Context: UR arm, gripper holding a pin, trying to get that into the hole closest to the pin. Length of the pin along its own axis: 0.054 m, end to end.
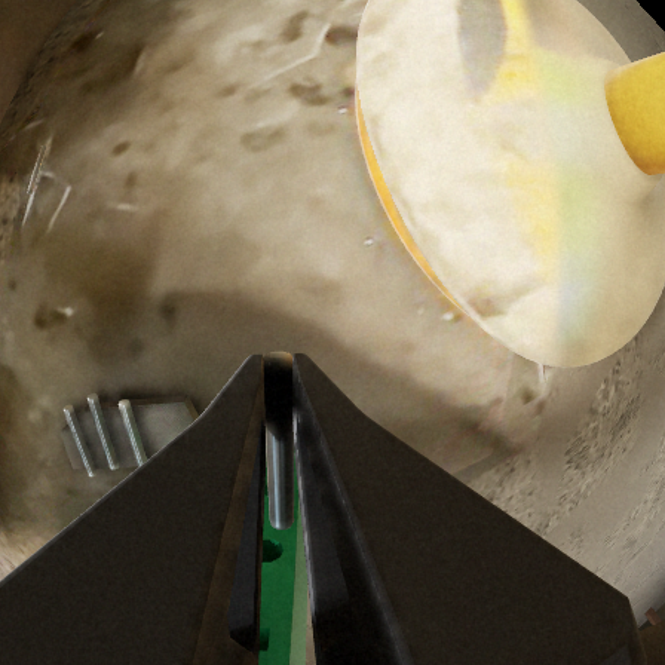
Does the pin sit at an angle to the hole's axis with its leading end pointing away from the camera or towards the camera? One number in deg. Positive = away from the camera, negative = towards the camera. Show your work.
If it were straight, the pin would be seen about 46° from end-on
It's seen about 45° from end-on
Its tail end leans 46 - 45 = 1° towards the camera, so its leading end points away from the camera
Answer: 1

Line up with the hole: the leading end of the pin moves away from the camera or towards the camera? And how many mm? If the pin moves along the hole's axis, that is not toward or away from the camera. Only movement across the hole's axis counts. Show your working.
Leading end at [281, 523], hole at [267, 550]
Gap along the axis ≈ 21.0 mm
Pushed straight in, it lands at [289, 565]
Its miss has a component of 18.7 px towards the camera
Scale that way ≈ 2.05 px/mm
Offset = 18.7 / 2.05 = 9.1 mm
Answer: 9.1 mm away

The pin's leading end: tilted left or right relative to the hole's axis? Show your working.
Leading end at [281, 523]
50 mm back along its center line: [278, 370]
If it were straight, that would be at [255, 370]
The difference has a component of 22.2 px right
At about 4.18 px/mm, that's 22.2 / 4.18 = 5.3 mm
Its tail end leans asin(5.3 / 50) = 6° that way, so its leading end points left
Answer: left
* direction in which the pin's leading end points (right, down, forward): [0.02, 0.96, 0.28]
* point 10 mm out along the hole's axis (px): [263, 532]
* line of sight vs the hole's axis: 42 deg
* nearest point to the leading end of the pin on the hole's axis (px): [257, 509]
